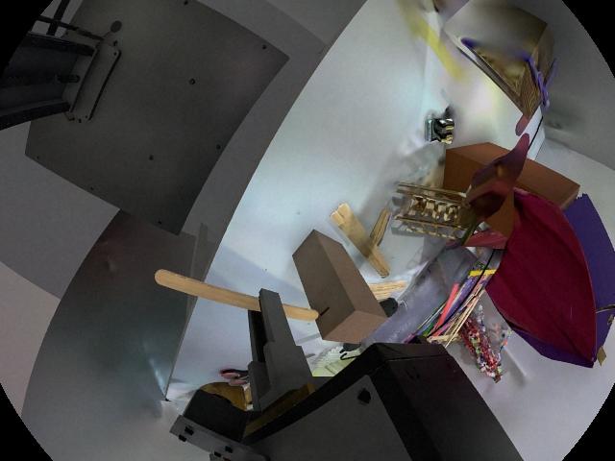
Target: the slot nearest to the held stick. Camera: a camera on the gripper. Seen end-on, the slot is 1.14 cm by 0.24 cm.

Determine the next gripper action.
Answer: Tilt the held stick's back end 3° toward the top of the picture and 3° toward the viewer, pivoting on its leading end. Roll it 11° clockwise, as seen from its back end. Move the held stick 5.5 mm toward the top of the picture and 3.9 mm toward the viewer. Then slide it straight in.
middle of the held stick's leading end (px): [317, 316]
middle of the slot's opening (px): [324, 311]
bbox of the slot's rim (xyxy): [319, 306, 329, 316]
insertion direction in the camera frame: [0.76, 0.39, 0.52]
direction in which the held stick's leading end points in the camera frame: [0.79, 0.35, 0.50]
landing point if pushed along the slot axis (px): [319, 317]
